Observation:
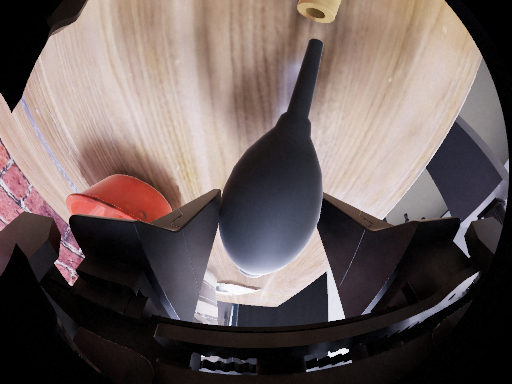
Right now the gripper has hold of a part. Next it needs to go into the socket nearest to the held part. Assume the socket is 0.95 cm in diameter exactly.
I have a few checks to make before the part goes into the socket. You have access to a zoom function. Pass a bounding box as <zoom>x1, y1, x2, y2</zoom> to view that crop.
<zoom>280, 0, 390, 110</zoom>
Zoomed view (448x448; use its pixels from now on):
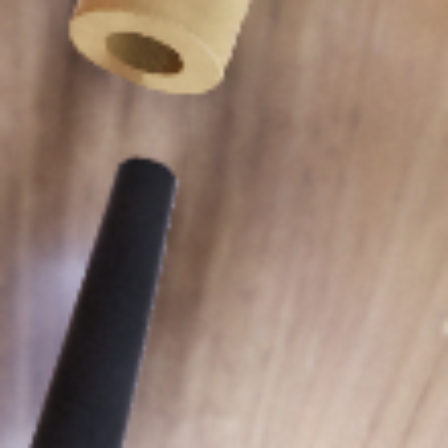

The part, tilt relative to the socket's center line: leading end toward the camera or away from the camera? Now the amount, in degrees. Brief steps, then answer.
If it were straight, the part would be seen about 68° from end-on
It's seen about 70° from end-on
Its tail end leans 70 - 68 = 2° away from the camera, so its leading end points toward the camera
Answer: Toward, 2 deg

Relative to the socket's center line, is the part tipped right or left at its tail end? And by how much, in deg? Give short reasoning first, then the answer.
Leading end at (149, 166)
30 mm back along its center line: (86, 414)
If it were straight, that would be at (58, 404)
The difference has a component of 30.1 px right
At about 9.36 px/mm, that's 30.1 / 9.36 = 3.2 mm
Its tail end leans asin(3.2 / 30) = 6° that way, so its leading end points left
Answer: Right, 6 deg

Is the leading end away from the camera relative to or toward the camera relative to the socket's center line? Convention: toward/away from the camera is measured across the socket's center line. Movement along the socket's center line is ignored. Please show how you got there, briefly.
Leading end at (149, 166), socket at (144, 53)
Gap along the axis ≈ 16.5 mm
Pushed straight in, it lands at (191, 54)
Its miss has a component of 15.9 px toward the camera
Scale that way ≈ 3.81 px/mm
Offset = 15.9 / 3.81 = 4.2 mm
Answer: Toward

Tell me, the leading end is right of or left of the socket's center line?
Right
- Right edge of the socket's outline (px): (183, 68)
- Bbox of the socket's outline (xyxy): [104, 31, 184, 75]
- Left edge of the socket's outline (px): (104, 40)
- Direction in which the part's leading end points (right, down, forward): [0.21, -0.86, -0.47]
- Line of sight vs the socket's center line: 61 deg
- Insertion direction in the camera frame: [0.32, -0.84, -0.44]
